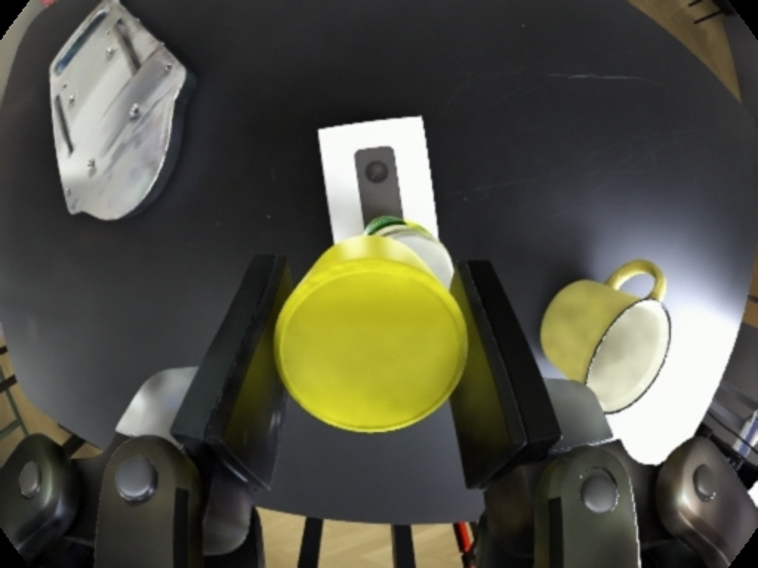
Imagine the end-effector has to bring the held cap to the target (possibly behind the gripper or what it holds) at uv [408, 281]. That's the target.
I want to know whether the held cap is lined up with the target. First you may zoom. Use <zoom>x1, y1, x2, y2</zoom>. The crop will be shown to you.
<zoom>250, 120, 560, 430</zoom>
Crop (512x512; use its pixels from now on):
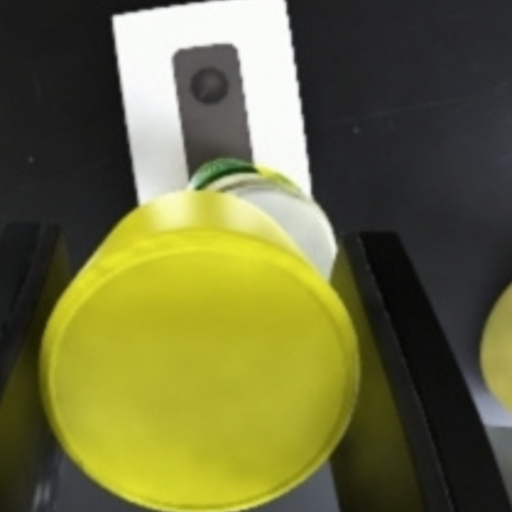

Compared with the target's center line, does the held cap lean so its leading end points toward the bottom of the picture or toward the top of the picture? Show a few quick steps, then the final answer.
Leading end at (197, 296)
20 mm back along its center line: (199, 354)
If it were straight, that would be at (196, 350)
The difference has a component of 4.7 px toward the bottom of the picture
At about 8.75 px/mm, that's 4.7 / 8.75 = 0.5 mm
Its back end leans asin(0.5 / 20) = 1° that way, so its leading end points toward the top of the picture
=> Up

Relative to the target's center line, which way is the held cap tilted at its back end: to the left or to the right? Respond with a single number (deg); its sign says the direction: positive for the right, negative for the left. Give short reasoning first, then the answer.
Leading end at (197, 296)
20 mm back along its center line: (199, 354)
If it were straight, that would be at (196, 350)
The difference has a component of 2.2 px to the right
At about 9.57 px/mm, that's 2.2 / 9.57 = 0.2 mm
Its back end leans asin(0.2 / 20) = 1° that way, so its leading end points to the left
=> 1

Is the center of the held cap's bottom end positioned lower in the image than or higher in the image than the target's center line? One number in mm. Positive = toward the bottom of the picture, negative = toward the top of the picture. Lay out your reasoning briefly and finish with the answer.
Leading end at (197, 296), target at (261, 266)
Gap along the axis ≈ 8.1 mm
Pushed straight on, it lands at (198, 282)
Its miss has a component of 14.9 px toward the bottom of the picture
Scale that way ≈ 6.18 px/mm
Offset = 14.9 / 6.18 = 2.4 mm
=> 2.4

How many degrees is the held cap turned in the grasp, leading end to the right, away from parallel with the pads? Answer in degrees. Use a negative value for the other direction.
-1
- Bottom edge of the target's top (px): (259, 341)
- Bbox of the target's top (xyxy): [181, 187, 338, 341]
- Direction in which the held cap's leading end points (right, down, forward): [-0.04, -0.26, 0.97]
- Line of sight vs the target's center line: 15°
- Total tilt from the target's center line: 2°
